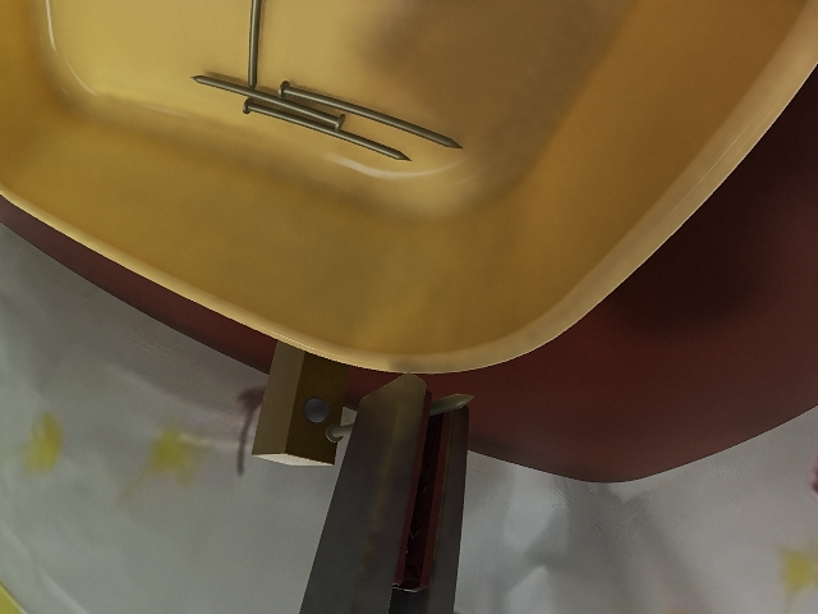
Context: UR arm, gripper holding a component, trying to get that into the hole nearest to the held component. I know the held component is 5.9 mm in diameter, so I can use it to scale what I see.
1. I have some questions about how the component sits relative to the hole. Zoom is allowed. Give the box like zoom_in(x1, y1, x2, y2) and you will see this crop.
zoom_in(230, 360, 370, 500)
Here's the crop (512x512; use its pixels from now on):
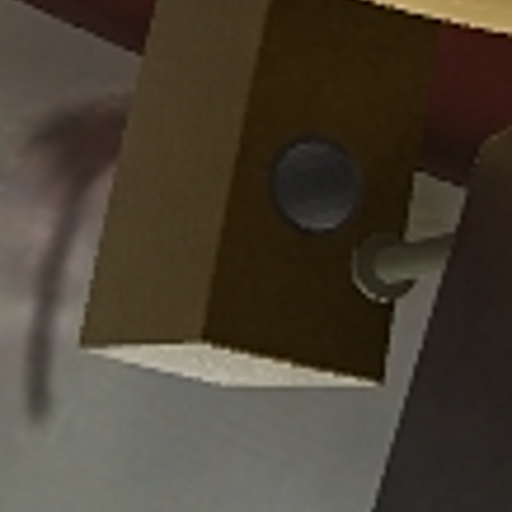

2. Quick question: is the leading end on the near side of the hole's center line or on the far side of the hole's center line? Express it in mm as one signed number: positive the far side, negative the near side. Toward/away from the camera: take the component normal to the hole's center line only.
-8.1

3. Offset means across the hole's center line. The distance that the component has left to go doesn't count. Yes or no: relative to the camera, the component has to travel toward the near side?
No
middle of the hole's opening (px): (316, 186)
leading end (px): (382, 266)
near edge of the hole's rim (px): (276, 195)
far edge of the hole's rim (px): (354, 177)
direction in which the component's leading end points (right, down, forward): [-0.60, 0.38, 0.71]
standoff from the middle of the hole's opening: 26.2 mm
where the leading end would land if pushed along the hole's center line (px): (270, 286)
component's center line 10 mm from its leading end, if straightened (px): (438, 256)
